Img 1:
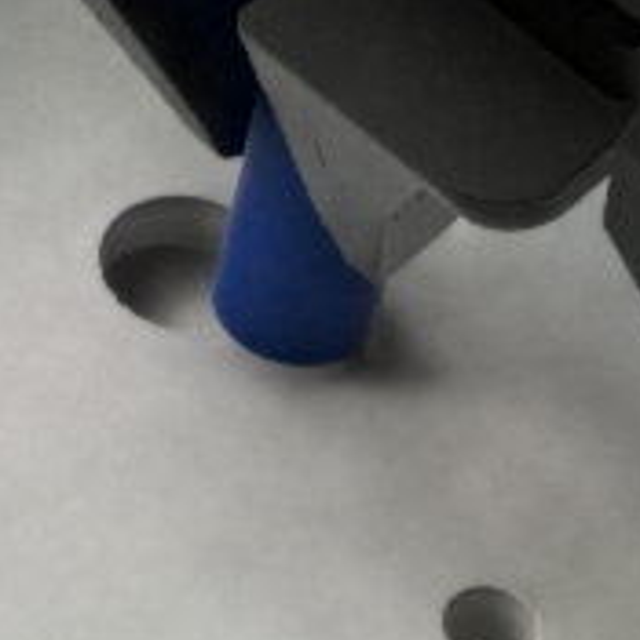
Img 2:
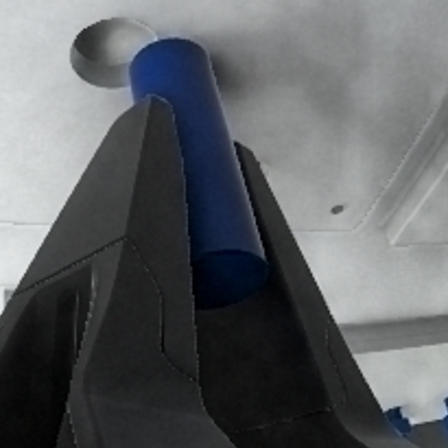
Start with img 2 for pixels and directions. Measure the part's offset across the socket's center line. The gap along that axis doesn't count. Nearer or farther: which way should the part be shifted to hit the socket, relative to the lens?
Nearer

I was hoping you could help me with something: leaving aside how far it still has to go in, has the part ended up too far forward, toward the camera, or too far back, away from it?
back

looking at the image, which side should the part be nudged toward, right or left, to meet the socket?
left

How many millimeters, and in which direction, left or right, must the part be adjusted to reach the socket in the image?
9.9 mm, left

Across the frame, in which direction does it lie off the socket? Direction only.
right
